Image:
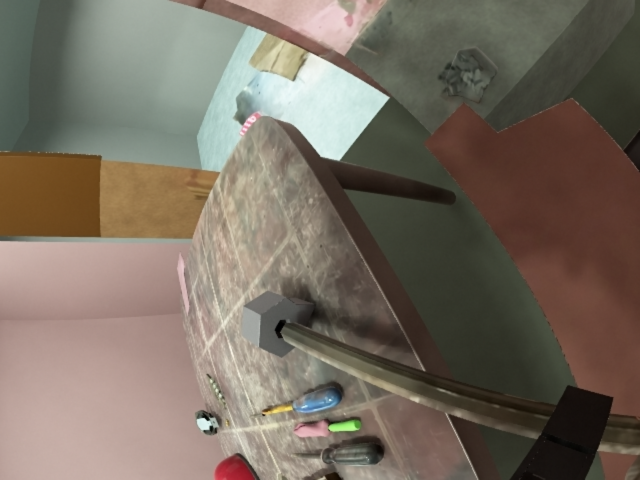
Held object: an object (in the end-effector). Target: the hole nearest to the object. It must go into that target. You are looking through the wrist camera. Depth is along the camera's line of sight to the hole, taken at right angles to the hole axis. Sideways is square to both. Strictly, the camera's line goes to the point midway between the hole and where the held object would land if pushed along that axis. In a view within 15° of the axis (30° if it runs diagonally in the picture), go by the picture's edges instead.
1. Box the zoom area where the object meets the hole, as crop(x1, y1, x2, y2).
crop(250, 280, 350, 380)
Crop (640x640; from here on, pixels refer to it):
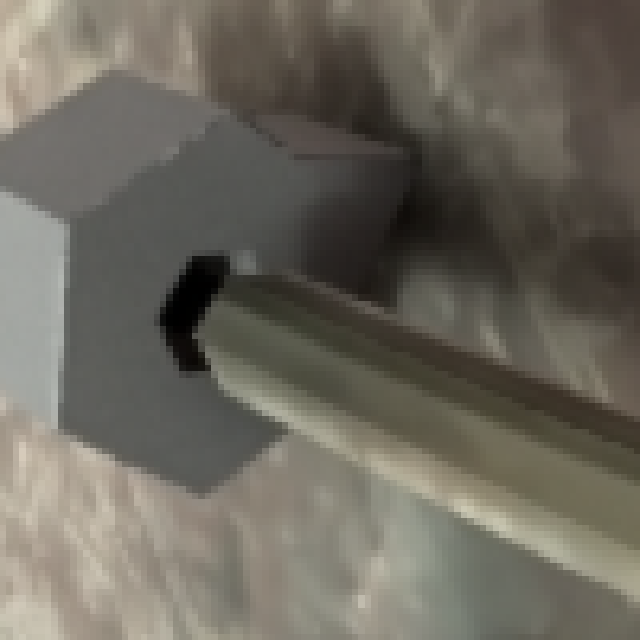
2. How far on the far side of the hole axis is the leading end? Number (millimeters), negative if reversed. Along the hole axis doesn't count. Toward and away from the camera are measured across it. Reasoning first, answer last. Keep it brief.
Leading end at (246, 325), hole at (216, 312)
Gap along the axis ≈ 10.4 mm
Pushed straight in, it lands at (210, 307)
Its miss has a component of 8.3 px to the near side
Scale that way ≈ 4.77 px/mm
Offset = 8.3 / 4.77 = 1.7 mm
=> -1.7
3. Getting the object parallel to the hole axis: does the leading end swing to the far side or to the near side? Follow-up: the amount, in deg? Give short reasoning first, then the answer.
Leading end at (246, 325)
50 mm back along its center line: (459, 426)
If it were straight, that would be at (455, 425)
The difference has a component of 3.5 px to the far side
At about 4.89 px/mm, that's 3.5 / 4.89 = 0.7 mm
Its back end leans asin(0.7 / 50) = 1° that way, so its leading end points to the near side
=> far side, 1°
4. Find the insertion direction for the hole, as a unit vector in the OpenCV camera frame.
[-0.66, -0.04, 0.75]
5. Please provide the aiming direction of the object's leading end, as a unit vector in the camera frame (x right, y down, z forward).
[-0.67, -0.04, 0.74]
